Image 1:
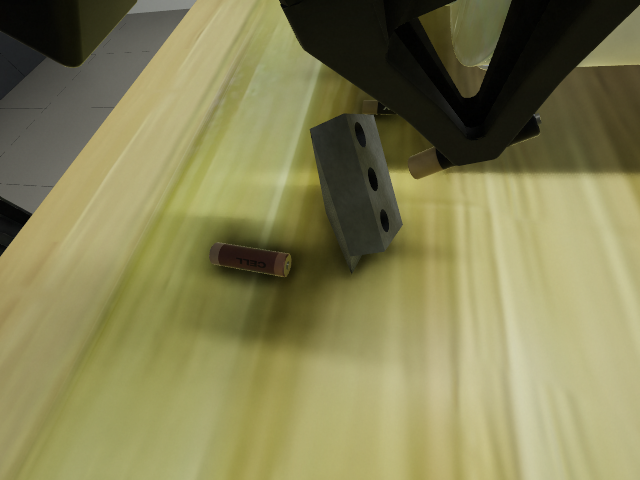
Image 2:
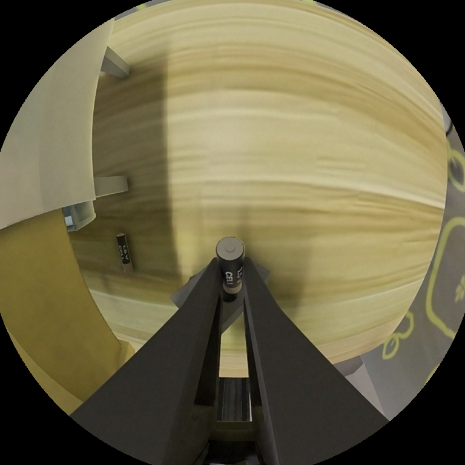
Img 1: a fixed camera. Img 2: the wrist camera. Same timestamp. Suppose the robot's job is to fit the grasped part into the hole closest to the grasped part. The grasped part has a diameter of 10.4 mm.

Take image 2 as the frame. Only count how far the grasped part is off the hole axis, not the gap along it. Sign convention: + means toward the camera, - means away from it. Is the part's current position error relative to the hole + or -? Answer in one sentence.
The error is +.
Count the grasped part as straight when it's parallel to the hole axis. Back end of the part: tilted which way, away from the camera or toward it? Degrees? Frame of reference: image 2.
Toward the camera, 11°
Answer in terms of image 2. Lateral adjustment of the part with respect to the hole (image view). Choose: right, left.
Left
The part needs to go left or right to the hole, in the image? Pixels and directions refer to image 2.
Left
